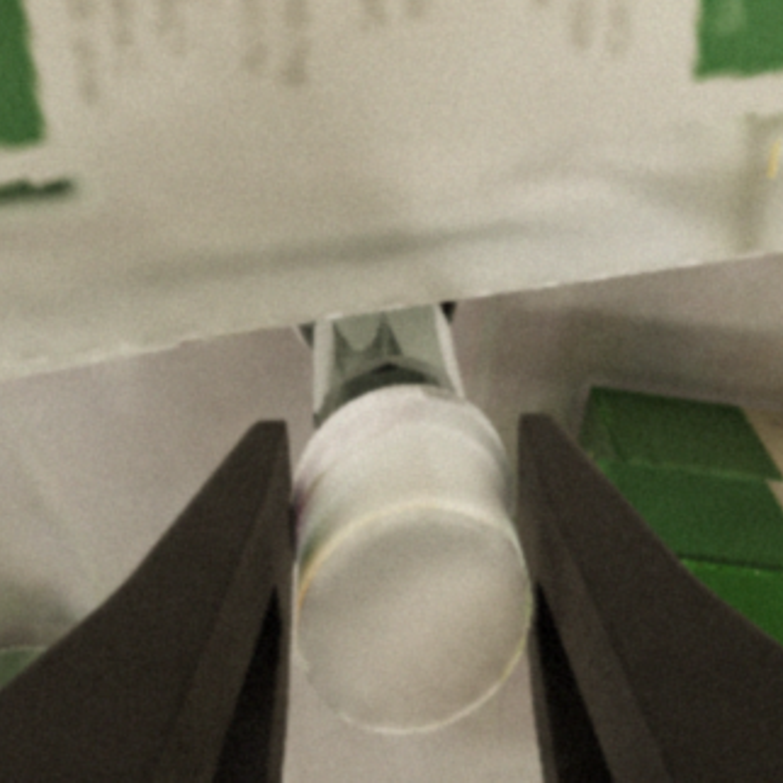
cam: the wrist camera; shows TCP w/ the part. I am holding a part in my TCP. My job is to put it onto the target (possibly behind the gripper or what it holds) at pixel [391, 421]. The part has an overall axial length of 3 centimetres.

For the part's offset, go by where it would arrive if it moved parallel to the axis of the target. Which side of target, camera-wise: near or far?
Near.

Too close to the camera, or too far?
Too close.

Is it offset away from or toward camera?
Toward

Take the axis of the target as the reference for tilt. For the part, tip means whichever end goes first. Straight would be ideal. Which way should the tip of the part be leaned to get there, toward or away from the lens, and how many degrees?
Toward the lens, 15°

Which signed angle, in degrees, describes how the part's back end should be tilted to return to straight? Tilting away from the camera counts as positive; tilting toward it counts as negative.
+15°

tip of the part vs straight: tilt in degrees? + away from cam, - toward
+15°
